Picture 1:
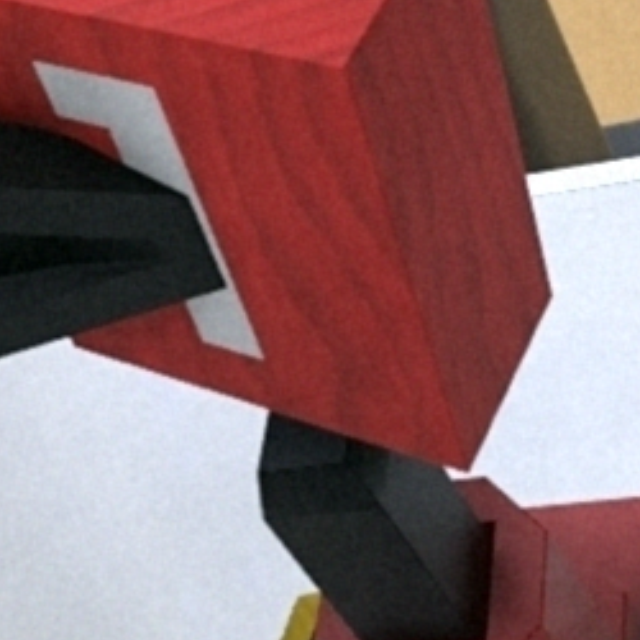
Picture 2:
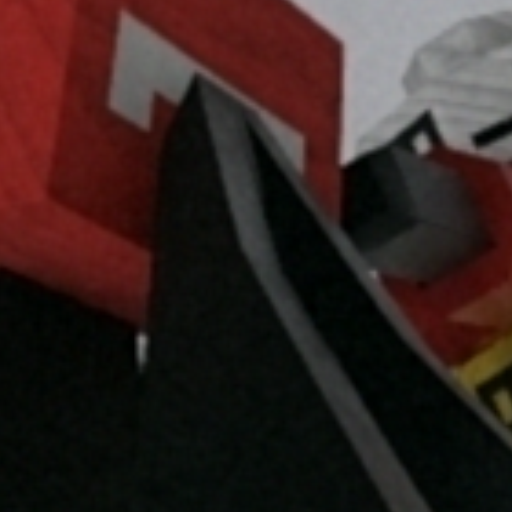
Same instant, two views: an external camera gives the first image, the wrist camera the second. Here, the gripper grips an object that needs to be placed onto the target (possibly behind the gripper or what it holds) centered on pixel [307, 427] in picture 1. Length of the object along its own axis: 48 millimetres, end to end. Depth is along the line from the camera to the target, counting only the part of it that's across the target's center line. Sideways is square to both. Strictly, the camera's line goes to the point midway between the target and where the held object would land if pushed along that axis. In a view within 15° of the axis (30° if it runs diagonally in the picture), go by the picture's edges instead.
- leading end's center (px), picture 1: [306, 322]
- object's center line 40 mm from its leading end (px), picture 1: [187, 4]
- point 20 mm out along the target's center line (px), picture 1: [209, 291]
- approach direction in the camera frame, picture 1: [0.44, 0.70, 0.57]
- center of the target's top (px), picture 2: [349, 196]
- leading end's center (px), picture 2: [275, 200]
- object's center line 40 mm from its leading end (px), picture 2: [57, 63]
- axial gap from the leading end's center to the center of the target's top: 6 mm
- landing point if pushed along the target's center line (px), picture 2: [302, 208]
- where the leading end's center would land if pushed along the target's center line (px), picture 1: [335, 364]

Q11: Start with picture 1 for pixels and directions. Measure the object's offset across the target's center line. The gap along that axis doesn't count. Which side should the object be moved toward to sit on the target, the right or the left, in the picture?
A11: left

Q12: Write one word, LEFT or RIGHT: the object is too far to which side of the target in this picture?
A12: RIGHT

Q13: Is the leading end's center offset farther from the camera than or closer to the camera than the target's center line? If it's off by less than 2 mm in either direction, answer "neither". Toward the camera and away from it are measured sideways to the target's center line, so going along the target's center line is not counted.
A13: farther

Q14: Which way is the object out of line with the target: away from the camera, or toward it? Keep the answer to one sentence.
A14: It is out of line away from the camera.

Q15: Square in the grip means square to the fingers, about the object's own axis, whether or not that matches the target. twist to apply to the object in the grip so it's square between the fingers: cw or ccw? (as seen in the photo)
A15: ccw

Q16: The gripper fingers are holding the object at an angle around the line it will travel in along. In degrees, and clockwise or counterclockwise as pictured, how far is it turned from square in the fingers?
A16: 15 degrees, clockwise

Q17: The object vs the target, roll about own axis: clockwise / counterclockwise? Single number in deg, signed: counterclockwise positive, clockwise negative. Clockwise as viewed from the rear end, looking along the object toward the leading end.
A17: -14

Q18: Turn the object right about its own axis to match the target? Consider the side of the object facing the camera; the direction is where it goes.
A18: yes

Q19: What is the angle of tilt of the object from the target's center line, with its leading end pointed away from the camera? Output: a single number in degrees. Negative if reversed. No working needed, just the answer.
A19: 8

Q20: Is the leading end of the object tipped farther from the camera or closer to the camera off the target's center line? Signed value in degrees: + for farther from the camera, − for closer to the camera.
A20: 8

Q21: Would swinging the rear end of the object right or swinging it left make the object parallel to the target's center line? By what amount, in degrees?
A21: left, 9 degrees

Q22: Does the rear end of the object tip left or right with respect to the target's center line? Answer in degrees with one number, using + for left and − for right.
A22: -9

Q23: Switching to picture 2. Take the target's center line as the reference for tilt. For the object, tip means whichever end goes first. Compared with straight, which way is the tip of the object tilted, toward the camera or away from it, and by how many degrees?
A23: Toward the camera, 7°
